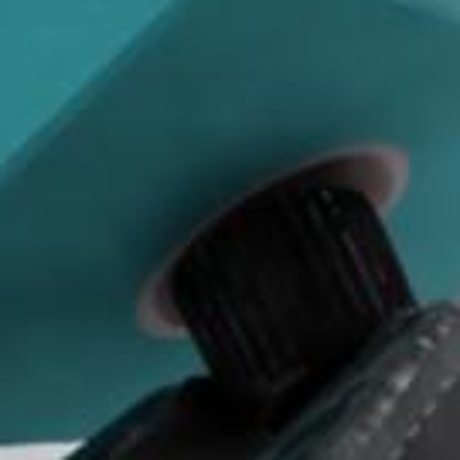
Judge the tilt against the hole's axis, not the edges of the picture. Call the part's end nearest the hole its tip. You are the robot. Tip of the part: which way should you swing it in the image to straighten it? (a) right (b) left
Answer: b
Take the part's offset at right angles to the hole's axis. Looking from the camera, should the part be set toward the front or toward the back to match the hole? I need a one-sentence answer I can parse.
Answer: It should be set toward the back.
